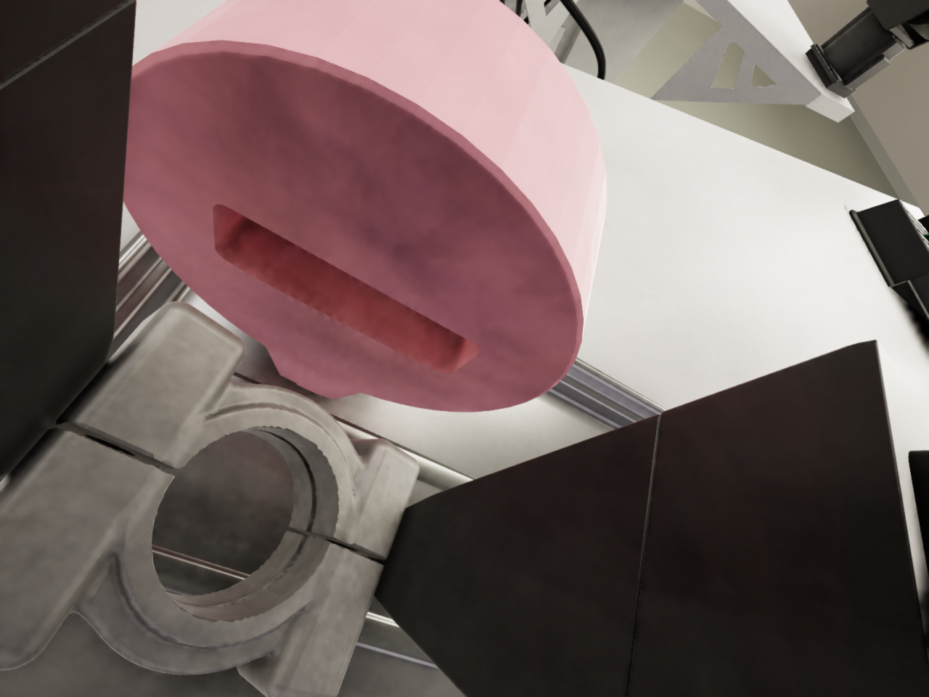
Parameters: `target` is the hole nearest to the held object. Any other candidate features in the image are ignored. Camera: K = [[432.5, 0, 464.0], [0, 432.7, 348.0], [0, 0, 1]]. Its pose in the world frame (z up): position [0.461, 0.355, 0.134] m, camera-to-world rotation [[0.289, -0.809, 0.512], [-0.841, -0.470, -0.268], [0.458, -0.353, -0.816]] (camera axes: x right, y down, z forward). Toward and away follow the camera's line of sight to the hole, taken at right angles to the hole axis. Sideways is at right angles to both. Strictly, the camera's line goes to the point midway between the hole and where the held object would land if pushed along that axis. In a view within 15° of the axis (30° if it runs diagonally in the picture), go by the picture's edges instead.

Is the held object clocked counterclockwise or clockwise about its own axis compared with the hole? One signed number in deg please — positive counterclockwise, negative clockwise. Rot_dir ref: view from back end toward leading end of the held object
-23
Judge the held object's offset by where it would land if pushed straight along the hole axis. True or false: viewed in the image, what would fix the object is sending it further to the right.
False
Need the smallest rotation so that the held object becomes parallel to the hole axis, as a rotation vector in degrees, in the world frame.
[0, 0, 1]
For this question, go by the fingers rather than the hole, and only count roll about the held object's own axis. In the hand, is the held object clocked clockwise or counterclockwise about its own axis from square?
clockwise
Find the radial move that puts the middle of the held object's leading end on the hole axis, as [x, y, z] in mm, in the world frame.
[0.0, 1.1, -0.3]
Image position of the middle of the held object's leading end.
(305, 394)
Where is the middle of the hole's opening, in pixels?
(349, 302)
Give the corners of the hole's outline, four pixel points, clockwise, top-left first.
(212, 198), (484, 349), (446, 377), (215, 257)
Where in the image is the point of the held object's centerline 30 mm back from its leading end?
(193, 592)
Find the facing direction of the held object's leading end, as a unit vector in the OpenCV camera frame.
[0.29, -0.80, 0.52]
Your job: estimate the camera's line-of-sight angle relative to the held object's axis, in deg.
72 degrees
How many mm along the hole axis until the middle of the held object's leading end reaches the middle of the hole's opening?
19.5 mm
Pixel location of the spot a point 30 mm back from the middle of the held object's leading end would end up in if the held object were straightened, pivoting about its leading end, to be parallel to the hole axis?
(195, 593)
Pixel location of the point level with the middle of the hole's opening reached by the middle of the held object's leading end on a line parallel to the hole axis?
(354, 304)
